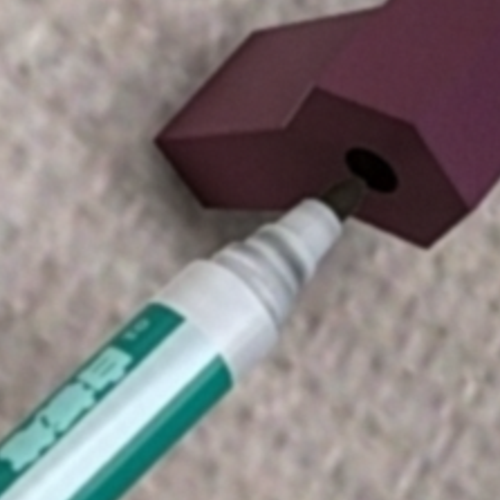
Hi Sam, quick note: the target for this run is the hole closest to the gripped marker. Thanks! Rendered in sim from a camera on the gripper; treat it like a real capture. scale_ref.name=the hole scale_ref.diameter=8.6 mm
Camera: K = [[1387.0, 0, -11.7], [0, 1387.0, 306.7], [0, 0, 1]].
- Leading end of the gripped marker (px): (360, 181)
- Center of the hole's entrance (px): (371, 170)
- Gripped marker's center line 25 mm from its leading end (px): (241, 295)
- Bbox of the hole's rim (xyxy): [345, 147, 398, 193]
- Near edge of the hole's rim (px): (381, 158)
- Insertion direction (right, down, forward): [0.65, -0.71, 0.28]
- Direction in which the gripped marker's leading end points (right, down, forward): [0.72, -0.64, 0.27]
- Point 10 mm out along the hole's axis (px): (329, 219)
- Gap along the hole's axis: 3 mm
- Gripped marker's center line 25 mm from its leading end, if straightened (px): (253, 307)
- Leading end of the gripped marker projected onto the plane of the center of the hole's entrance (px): (371, 168)
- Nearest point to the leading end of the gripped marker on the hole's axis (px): (360, 183)
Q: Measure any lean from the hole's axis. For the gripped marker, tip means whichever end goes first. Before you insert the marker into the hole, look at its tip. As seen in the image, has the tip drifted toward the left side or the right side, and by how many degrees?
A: The right side, 5 degrees
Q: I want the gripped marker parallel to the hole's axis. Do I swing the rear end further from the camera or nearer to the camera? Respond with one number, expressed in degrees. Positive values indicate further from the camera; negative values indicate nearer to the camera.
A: 0
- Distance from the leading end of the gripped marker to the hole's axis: 1 mm
